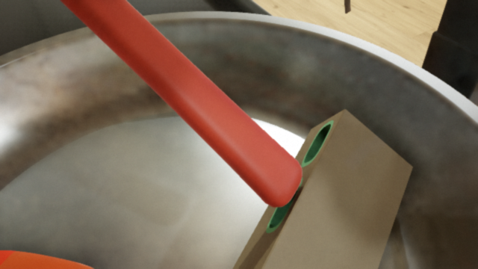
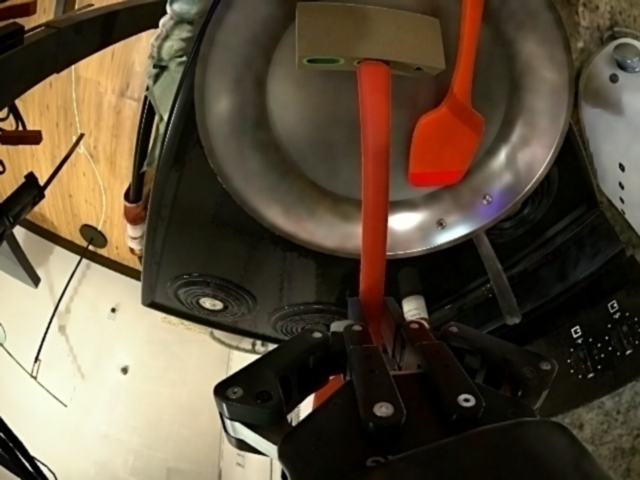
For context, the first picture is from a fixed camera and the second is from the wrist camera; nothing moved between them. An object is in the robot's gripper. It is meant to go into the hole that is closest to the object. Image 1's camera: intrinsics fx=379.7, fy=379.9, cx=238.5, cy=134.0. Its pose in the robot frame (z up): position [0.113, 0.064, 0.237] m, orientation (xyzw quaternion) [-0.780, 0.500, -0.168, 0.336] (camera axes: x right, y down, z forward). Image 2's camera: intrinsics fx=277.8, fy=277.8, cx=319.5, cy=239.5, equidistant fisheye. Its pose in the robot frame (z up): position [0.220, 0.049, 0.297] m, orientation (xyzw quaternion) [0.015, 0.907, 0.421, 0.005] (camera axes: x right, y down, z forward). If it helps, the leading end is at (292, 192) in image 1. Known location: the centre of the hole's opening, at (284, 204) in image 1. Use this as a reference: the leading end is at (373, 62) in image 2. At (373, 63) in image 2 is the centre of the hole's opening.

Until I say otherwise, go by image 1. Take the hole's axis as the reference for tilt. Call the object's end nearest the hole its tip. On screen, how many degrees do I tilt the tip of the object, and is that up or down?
5°, up

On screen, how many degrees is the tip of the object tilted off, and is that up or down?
5°, down

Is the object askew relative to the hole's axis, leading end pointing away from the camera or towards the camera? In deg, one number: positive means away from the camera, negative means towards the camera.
+4

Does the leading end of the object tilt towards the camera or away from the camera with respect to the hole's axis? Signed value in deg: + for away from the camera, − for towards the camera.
+4

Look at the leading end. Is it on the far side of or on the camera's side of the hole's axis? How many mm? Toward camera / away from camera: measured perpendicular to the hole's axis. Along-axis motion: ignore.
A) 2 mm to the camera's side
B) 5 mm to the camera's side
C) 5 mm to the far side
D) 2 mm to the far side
B

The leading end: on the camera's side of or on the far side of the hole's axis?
Camera's side
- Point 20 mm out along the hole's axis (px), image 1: (243, 171)
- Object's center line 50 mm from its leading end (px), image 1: (190, 93)
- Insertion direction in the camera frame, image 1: [0.77, 0.62, 0.13]
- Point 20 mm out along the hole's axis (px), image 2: (375, 92)
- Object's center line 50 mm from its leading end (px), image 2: (375, 139)
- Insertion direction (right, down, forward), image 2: [-0.03, -0.97, -0.25]
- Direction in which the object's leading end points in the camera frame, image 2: [0.01, -0.99, -0.15]
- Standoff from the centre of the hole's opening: 2 mm
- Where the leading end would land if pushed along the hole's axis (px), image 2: (373, 59)
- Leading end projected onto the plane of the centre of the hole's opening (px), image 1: (297, 195)

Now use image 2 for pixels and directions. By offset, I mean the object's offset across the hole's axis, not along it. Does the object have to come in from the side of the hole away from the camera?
No

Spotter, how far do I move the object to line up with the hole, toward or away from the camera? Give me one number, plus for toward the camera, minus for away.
-7 mm
